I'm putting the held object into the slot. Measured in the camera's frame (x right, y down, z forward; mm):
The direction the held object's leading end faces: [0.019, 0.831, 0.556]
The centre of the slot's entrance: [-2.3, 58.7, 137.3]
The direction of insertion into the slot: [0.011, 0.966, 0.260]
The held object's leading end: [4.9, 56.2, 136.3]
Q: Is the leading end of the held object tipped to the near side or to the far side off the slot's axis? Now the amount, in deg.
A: far side, 18.7°
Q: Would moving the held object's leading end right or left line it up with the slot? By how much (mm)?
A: left, 7.2 mm
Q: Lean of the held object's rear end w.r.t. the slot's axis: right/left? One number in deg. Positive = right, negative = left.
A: -0.4
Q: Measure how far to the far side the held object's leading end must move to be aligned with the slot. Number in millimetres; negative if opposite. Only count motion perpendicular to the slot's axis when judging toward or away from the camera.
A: +0.4
